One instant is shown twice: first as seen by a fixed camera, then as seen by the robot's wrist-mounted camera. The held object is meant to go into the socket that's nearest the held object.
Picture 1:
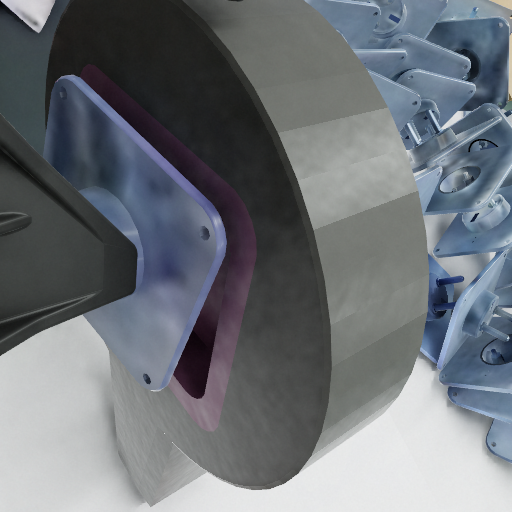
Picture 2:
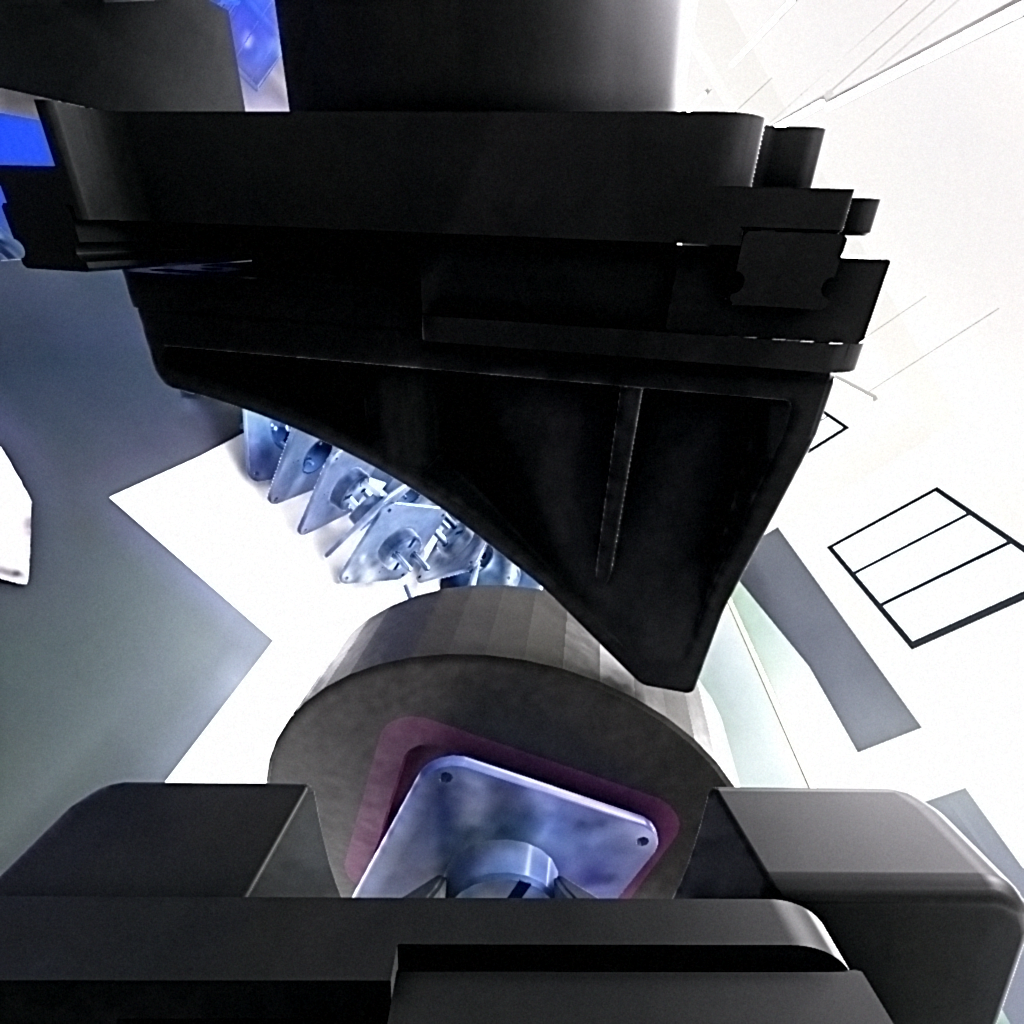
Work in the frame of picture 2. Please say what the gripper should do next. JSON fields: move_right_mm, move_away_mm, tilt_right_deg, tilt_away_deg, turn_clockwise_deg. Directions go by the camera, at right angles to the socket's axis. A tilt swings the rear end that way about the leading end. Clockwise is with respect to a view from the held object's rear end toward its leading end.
{"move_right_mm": -2.1, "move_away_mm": 8.8, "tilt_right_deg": -9, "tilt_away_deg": 4, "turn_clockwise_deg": -8}

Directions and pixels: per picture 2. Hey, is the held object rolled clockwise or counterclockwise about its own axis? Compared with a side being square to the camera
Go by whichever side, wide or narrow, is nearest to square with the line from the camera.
Clockwise

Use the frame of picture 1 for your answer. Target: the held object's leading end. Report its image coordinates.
(117, 239)

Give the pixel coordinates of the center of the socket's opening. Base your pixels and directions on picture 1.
(147, 253)

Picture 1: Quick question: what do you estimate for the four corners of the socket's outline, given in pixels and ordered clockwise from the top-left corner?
(91, 89), (236, 226), (201, 411), (93, 270)

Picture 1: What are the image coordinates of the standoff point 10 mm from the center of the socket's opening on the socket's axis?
(115, 264)

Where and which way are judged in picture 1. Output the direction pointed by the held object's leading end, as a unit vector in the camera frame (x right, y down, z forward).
[0.66, -0.30, 0.69]

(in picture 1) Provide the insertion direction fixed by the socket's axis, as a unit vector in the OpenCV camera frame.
[0.77, -0.30, 0.56]

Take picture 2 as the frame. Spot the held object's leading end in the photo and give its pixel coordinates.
(501, 868)

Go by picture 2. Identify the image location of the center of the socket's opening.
(496, 850)

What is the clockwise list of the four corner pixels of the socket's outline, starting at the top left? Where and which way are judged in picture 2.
(410, 735), (653, 818), (566, 945), (366, 876)

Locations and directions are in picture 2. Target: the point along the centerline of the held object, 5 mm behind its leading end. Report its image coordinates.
(501, 887)

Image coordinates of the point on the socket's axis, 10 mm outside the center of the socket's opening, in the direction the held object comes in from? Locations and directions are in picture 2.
(489, 886)

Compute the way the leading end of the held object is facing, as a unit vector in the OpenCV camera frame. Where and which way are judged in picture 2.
[-0.03, -0.36, 0.93]

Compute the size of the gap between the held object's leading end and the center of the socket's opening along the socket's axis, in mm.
9.8 mm

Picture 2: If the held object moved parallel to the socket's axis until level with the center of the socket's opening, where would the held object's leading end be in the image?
(506, 832)

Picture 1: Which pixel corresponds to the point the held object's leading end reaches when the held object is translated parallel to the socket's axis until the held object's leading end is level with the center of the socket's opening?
(149, 229)

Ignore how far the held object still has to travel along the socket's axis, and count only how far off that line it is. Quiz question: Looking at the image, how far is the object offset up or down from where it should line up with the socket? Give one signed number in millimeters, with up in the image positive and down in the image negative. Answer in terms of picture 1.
+6.1 mm

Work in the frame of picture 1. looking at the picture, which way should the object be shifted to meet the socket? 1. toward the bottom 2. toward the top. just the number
1
